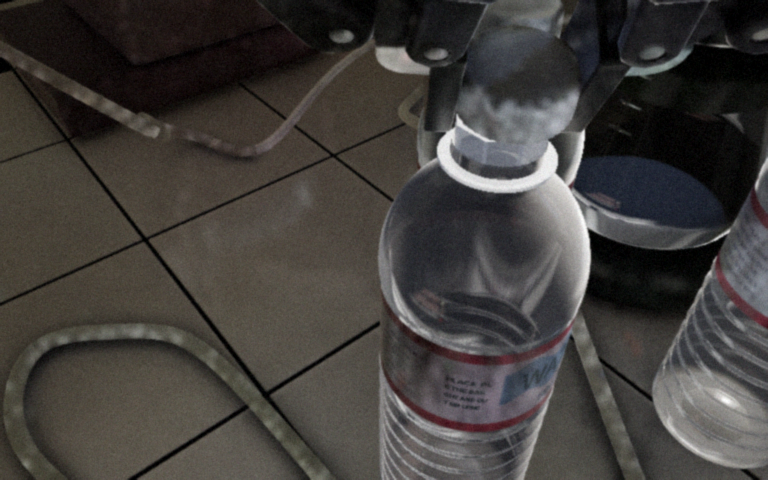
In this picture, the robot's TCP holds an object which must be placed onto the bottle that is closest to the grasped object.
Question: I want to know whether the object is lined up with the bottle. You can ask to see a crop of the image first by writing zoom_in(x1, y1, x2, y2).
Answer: zoom_in(430, 20, 600, 190)
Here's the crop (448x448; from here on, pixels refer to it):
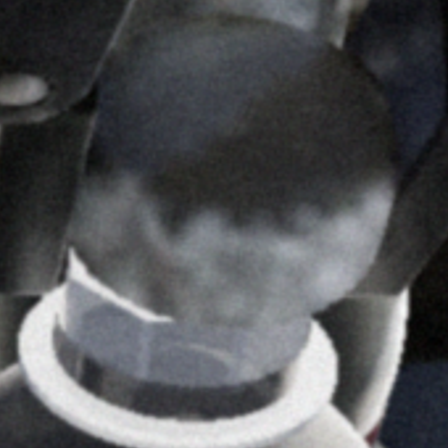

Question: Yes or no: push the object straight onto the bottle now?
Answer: No. Swing the object's upper end 3° left and 14° away from the camera, pivoting on its leading end. Shift the object 2 mm left and 2 mm away from the camera. Then slide it straight on.
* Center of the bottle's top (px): [190, 256]
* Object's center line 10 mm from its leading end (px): [236, 126]
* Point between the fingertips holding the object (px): [187, 204]
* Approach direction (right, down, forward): [0.00, 0.74, 0.68]
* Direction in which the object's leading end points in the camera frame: [0.00, 0.54, 0.84]
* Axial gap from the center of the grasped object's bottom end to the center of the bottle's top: 6 mm
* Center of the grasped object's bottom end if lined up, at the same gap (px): [199, 198]
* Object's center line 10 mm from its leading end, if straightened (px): [232, 110]
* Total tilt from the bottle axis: 14°
